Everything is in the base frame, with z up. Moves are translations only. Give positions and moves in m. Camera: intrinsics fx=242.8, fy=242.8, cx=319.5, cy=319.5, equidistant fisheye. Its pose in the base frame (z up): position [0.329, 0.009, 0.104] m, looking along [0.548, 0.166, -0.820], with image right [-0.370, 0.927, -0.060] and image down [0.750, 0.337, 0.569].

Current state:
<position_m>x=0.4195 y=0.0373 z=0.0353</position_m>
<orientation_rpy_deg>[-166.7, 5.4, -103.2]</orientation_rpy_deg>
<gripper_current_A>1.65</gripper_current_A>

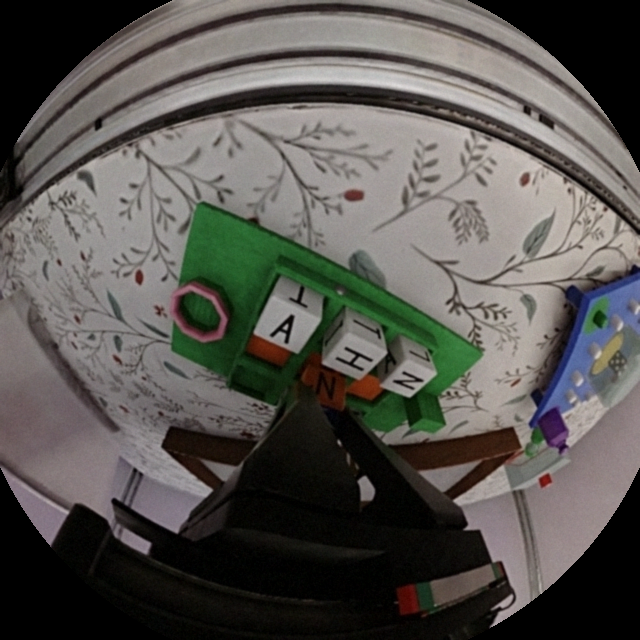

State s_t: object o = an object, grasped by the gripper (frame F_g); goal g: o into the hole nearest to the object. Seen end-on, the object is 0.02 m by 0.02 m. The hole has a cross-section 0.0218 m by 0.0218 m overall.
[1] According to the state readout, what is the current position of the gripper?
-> x=0.4195 y=0.0373 z=0.0353
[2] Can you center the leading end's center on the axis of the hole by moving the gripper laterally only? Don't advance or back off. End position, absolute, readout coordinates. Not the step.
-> x=0.4199 y=0.0375 z=0.0353
